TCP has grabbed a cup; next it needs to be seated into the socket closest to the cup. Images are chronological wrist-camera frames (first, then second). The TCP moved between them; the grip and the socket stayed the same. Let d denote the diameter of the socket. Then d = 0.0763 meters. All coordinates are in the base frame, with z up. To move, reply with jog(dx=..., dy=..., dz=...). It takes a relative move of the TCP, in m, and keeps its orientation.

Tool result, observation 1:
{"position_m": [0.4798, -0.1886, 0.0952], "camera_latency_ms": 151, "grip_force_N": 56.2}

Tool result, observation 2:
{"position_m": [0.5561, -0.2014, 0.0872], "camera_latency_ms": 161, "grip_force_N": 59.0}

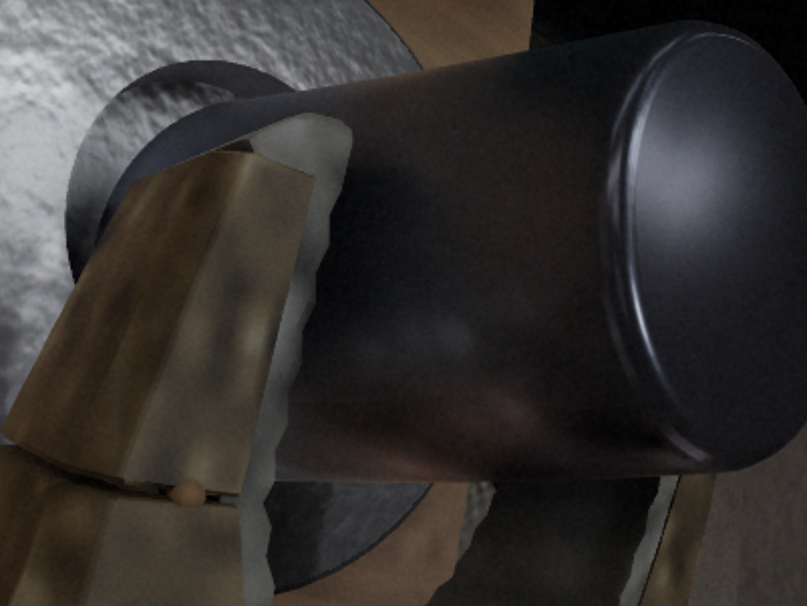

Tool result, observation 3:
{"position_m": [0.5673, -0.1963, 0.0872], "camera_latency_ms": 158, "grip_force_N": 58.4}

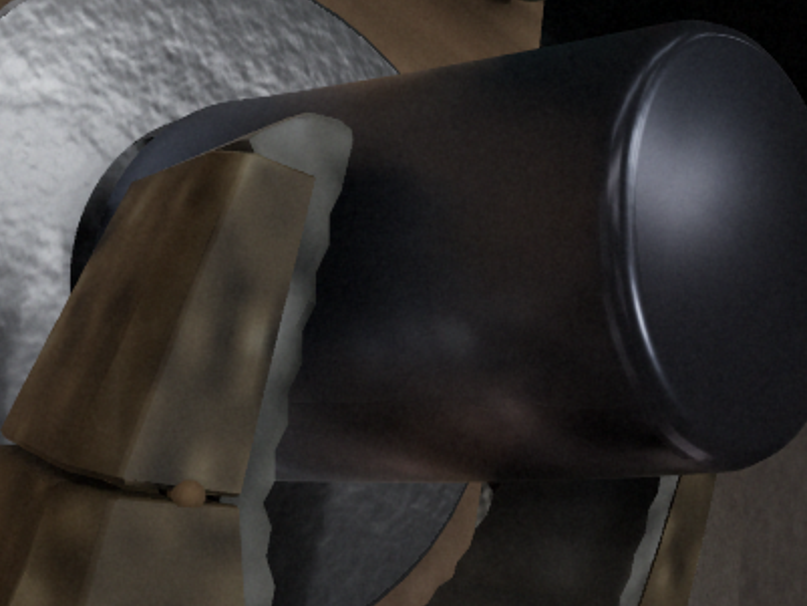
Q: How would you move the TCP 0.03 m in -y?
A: jog(dx=0.0000, dy=-0.0300, dz=0.0000)

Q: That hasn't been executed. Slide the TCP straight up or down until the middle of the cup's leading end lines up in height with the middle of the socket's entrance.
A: jog(dx=0.0000, dy=0.0000, dz=-0.0109)
